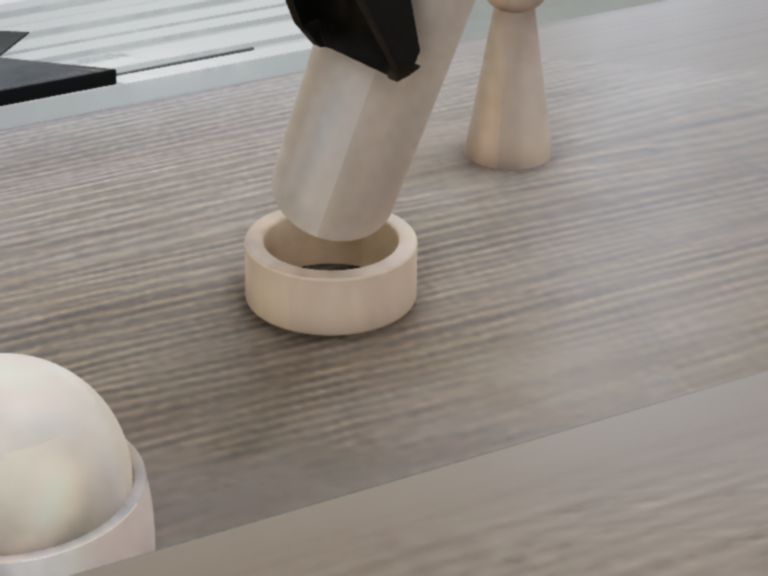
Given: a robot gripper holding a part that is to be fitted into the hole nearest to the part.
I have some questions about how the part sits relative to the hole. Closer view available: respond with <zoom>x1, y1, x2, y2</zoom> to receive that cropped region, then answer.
<zoom>80, 0, 470, 390</zoom>
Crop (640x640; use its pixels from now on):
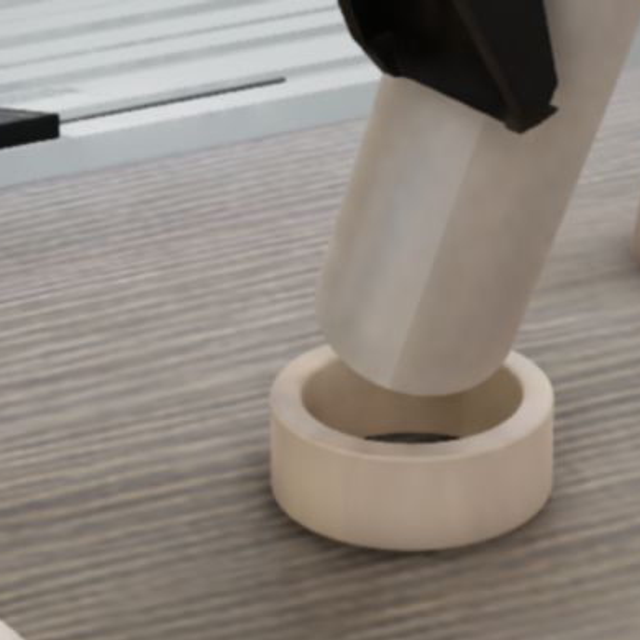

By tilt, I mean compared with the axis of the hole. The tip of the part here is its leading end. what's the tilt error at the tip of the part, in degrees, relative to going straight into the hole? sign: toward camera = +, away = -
-29°

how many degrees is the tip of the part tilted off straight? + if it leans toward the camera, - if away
-29°

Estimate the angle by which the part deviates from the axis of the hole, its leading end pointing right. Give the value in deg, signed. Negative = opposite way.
-12

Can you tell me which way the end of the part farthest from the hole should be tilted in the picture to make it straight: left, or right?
Left

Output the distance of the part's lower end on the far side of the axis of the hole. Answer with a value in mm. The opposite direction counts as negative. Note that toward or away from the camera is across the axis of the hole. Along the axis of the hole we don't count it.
-0.2
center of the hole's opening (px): (411, 390)
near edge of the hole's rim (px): (411, 442)
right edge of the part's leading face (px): (515, 324)
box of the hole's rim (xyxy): [301, 342, 522, 441]
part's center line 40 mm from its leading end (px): (475, 139)
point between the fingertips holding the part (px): (554, 19)
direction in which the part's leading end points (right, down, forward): [-0.22, 0.54, 0.81]
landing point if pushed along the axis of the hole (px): (415, 391)
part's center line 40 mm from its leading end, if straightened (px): (415, 47)
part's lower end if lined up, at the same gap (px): (411, 311)
